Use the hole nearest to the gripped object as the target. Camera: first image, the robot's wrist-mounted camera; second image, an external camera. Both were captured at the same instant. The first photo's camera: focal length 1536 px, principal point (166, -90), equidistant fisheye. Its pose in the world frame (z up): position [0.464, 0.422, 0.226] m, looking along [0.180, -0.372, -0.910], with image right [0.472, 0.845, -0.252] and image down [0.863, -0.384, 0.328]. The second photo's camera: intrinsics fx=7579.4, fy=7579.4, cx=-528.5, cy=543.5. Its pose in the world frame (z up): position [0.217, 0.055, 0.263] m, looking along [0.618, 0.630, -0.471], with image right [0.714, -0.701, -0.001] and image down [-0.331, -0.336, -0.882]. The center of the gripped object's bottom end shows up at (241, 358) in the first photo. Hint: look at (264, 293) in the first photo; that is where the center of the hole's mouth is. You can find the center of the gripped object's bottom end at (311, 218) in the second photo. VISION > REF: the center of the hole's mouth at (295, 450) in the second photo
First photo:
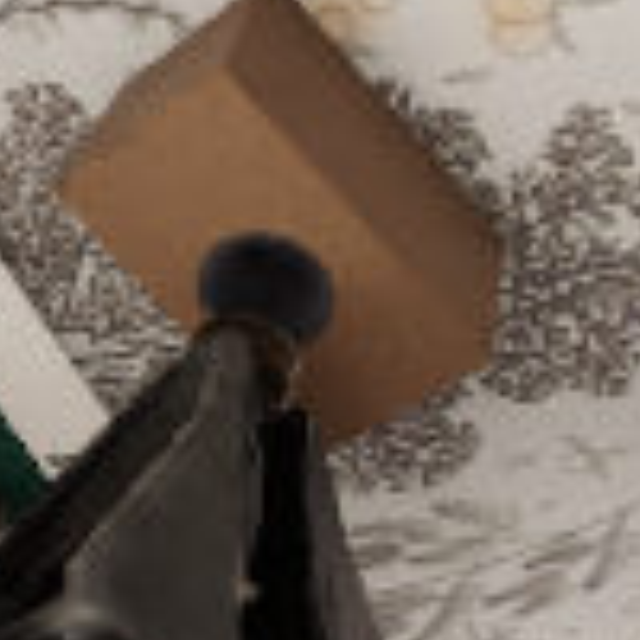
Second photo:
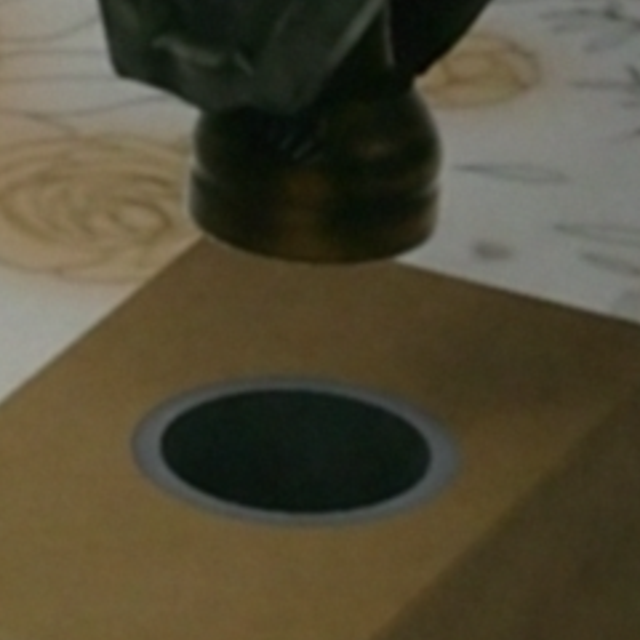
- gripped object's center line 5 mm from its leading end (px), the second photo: (317, 146)
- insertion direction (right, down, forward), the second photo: [0.00, 0.88, 0.47]
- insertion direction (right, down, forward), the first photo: [0.25, -0.33, 0.91]
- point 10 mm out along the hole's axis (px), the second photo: (302, 312)
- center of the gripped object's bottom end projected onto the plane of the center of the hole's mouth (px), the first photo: (264, 294)
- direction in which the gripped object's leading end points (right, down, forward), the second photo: [-0.03, 0.90, 0.42]

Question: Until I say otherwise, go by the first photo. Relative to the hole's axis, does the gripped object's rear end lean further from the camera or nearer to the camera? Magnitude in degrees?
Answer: 2.0° further

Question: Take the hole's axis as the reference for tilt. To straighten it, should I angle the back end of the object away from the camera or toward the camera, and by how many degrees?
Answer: Toward the camera, 2.0 degrees
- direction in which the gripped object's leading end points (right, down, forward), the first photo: [0.21, -0.37, 0.90]
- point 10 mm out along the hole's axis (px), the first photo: (251, 330)
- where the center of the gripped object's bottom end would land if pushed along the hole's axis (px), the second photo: (298, 450)
